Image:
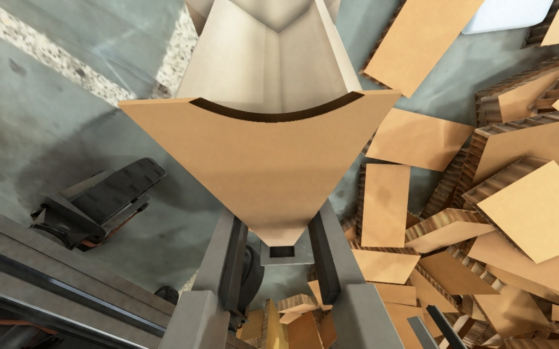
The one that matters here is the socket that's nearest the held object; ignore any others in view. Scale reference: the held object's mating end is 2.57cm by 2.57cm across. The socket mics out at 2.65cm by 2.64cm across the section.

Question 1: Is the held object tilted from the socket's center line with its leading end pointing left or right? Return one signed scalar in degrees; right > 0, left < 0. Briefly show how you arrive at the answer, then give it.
Leading end at (280, 233)
50 mm back along its center line: (279, 224)
If it were straight, that would be at (279, 219)
The difference has a component of 0.2 px right
At about 1.22 px/mm, that's 0.2 / 1.22 = 0.2 mm
Its rear end leans asin(0.2 / 50) = 0° that way
=> 0
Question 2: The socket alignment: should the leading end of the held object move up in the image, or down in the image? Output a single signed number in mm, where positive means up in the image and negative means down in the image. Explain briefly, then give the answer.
Leading end at (280, 233), socket at (281, 243)
Gap along the axis ≈ 1.4 mm
Pushed straight in, it lands at (280, 233)
Its miss has a component of 9.7 px up in the image
Scale that way ≈ 0.98 px/mm
Offset = 9.7 / 0.98 = 9.9 mm
=> -9.9
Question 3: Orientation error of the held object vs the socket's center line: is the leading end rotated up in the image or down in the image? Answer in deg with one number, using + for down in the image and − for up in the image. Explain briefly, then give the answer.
Leading end at (280, 233)
50 mm back along its center line: (279, 224)
If it were straight, that would be at (279, 219)
The difference has a component of 4.7 px down in the image
At about 1.22 px/mm, that's 4.7 / 1.22 = 3.9 mm
Its rear end leans asin(3.9 / 50) = 4° that way, so its leading end points up in the image
=> -4
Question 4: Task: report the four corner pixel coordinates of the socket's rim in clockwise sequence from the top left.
(269, 230), (293, 229), (295, 256), (269, 257)
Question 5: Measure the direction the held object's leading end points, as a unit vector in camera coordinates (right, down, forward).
[0.02, 0.47, 0.88]
